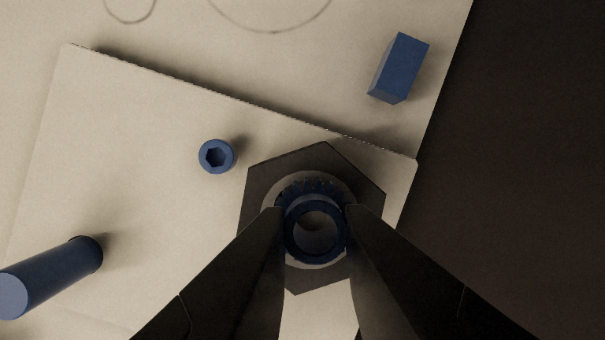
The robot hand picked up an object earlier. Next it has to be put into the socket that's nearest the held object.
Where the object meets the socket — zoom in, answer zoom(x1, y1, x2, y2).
zoom(240, 150, 390, 300)
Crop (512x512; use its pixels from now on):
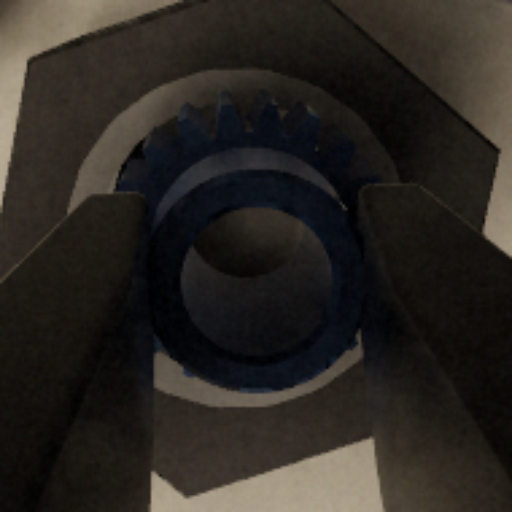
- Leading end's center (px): (246, 218)
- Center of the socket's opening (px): (238, 240)
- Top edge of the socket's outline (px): (238, 101)
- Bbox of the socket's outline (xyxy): [99, 102, 376, 375]
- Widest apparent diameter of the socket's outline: 279 px
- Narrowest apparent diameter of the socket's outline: 272 px
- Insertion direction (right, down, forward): [0.01, -0.08, 1.00]
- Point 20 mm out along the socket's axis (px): (242, 307)
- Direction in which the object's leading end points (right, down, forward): [-0.01, -0.08, 1.00]
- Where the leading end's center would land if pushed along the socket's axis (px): (245, 214)
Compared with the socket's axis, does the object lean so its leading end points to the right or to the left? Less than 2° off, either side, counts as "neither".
neither
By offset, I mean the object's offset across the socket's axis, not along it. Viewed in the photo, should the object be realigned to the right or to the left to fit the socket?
Left
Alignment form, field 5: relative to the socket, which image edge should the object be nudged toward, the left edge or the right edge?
Left edge
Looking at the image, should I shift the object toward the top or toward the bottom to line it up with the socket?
Shift it toward the bottom of the image.
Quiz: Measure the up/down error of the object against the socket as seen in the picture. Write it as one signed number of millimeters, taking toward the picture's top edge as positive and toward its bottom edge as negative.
+2.3 mm
